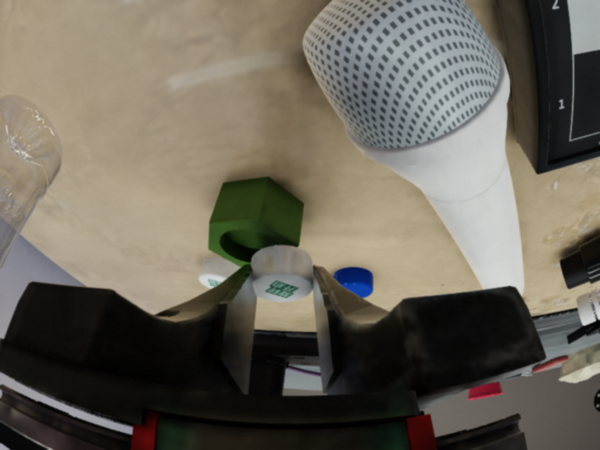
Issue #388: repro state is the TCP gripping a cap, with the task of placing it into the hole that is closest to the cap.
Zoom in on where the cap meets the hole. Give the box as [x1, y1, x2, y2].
[180, 150, 390, 360]
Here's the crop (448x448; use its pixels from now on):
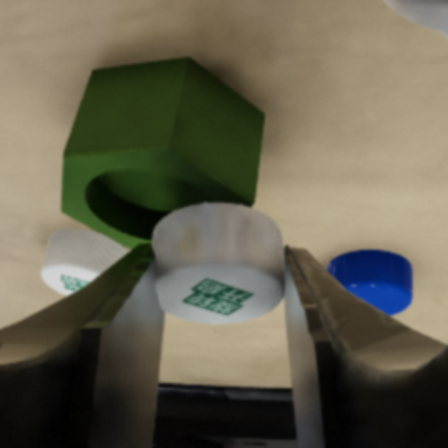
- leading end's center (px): (217, 239)
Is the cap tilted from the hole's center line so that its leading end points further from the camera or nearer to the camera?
further
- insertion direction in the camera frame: [0.10, -0.80, 0.59]
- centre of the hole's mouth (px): (150, 208)
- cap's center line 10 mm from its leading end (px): (217, 277)
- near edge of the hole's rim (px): (154, 171)
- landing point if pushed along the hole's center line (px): (219, 226)
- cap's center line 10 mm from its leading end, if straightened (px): (212, 278)
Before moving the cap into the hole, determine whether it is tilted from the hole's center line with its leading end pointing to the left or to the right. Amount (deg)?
7 degrees left
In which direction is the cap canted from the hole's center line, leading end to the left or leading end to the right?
left
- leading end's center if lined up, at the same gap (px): (147, 222)
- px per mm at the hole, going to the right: 4.3
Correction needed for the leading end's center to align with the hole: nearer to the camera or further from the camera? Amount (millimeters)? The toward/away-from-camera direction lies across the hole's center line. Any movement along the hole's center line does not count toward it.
2.0 mm nearer
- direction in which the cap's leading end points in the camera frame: [-0.03, -0.77, 0.64]
